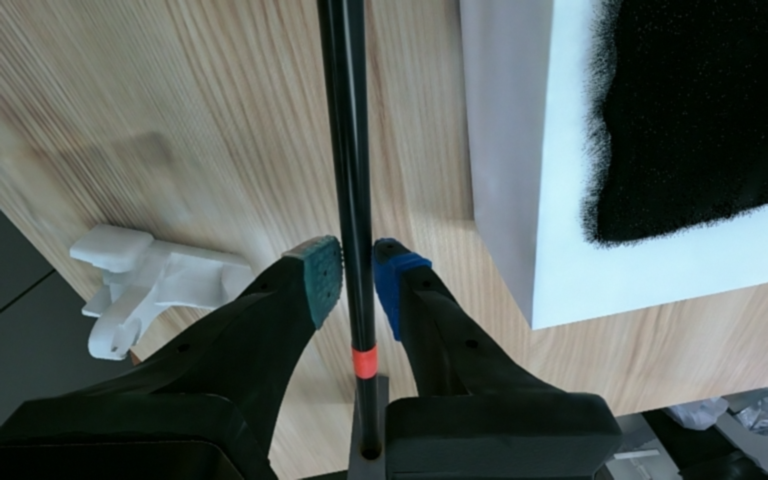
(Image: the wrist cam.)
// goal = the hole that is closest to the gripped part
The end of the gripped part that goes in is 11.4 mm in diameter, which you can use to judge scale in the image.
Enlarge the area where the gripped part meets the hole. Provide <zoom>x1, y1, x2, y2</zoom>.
<zoom>320, 380, 420, 480</zoom>
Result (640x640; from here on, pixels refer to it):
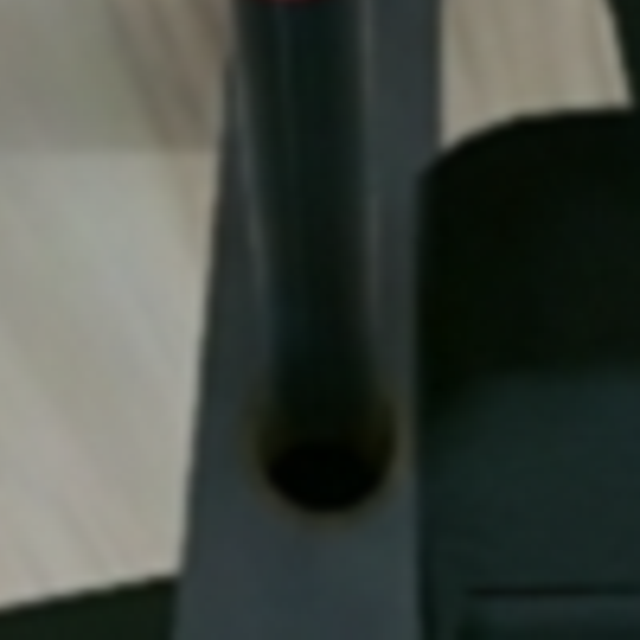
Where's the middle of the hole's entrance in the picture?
(326, 434)
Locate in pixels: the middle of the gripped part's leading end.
(324, 381)
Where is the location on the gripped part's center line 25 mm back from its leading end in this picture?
(316, 259)
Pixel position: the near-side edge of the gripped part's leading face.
(319, 443)
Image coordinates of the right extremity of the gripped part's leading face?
(380, 384)
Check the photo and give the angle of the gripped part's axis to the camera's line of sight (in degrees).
23
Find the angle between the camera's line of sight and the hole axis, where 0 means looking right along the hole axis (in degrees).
26
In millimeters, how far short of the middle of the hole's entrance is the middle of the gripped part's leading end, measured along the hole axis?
2.4 mm
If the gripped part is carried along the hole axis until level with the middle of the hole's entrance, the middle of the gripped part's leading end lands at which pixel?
(323, 394)
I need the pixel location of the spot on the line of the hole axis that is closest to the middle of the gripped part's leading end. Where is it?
(327, 421)
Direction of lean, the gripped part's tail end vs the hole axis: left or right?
left
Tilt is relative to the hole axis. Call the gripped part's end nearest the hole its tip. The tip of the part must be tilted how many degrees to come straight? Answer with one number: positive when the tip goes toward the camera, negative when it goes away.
+4°
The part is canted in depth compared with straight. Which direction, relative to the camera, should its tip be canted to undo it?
Toward the camera
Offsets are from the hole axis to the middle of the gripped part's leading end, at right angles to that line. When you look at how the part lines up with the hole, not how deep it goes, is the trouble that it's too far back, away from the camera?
Yes
